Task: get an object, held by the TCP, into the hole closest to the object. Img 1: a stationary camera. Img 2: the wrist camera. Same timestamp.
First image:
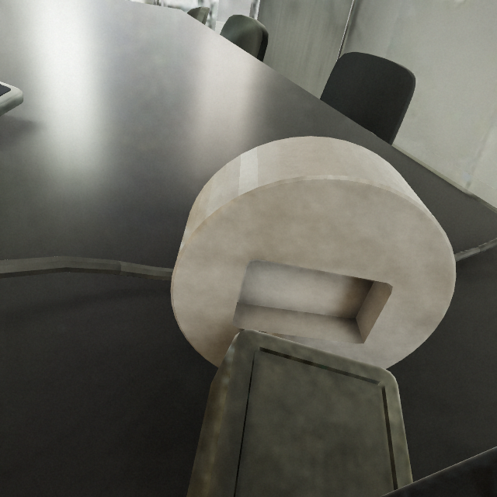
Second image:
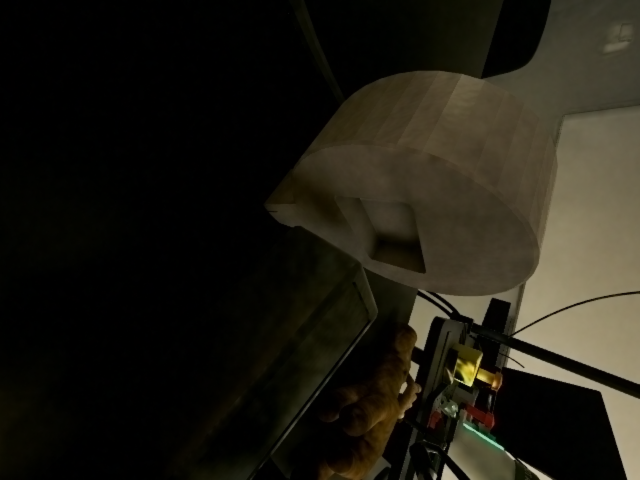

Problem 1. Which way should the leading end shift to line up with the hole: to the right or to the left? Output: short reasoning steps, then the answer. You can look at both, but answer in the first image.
Leading end at (300, 369), hole at (310, 305)
Gap along the axis ≈ 21.6 mm
Pushed straight in, it lands at (294, 319)
Its miss has a component of 17.6 px to the left
Scale that way ≈ 2.82 px/mm
Offset = 17.6 / 2.82 = 6.2 mm
Answer: right
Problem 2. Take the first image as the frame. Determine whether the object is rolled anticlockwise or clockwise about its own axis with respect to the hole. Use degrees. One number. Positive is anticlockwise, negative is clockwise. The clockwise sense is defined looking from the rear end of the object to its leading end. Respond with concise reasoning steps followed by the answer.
Across its leading end, its midline runs from (229, 349) to (369, 387)
Matched to the hole, that would run from (227, 353) to (373, 384)
So it's rolled about 6° clockwise
Answer: -6
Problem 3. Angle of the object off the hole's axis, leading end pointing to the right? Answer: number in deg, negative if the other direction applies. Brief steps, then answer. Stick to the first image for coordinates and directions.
Leading end at (300, 369)
30 mm back along its center line: (297, 476)
If it were straight, that would be at (313, 469)
The difference has a component of 17.1 px to the left
At about 3.96 px/mm, that's 17.1 / 3.96 = 4.3 mm
Its rear end leans asin(4.3 / 30) = 8° that way, so its leading end points to the right
Answer: 8
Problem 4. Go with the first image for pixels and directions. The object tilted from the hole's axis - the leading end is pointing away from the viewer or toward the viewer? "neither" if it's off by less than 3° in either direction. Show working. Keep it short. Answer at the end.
If it were straight, the object would be seen about 53° from end-on
It's seen about 61° from end-on
Its rear end leans 61 - 53 = 8° away from the viewer, so its leading end points toward the viewer
Answer: toward
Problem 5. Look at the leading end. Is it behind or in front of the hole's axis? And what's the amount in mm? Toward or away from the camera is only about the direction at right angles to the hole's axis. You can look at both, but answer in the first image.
behind, 5.8 mm
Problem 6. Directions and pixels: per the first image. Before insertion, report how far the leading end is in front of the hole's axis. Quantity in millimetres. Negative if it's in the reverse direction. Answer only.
-5.8
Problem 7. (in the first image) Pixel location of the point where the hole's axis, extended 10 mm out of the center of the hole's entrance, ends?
(314, 326)
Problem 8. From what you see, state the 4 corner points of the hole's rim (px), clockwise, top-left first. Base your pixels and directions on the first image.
(247, 257), (397, 281), (362, 345), (231, 327)
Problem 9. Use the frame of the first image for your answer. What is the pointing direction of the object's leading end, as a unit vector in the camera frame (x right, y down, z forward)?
[0.13, -0.68, 0.72]
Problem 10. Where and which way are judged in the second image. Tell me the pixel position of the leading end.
(344, 271)
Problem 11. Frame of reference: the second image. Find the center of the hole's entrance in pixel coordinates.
(384, 238)
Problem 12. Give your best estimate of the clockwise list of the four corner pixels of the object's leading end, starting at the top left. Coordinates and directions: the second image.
(299, 222), (362, 257), (382, 312), (334, 279)
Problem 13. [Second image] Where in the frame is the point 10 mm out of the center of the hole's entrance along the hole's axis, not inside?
(374, 257)
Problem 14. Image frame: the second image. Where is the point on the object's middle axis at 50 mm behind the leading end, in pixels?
(257, 374)
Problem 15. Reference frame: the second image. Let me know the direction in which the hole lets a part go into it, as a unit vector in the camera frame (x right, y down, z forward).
[0.50, -0.80, 0.33]
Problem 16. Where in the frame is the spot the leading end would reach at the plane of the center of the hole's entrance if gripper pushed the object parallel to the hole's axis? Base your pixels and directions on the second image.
(366, 230)
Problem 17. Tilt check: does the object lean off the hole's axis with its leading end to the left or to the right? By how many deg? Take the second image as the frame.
right, 11°
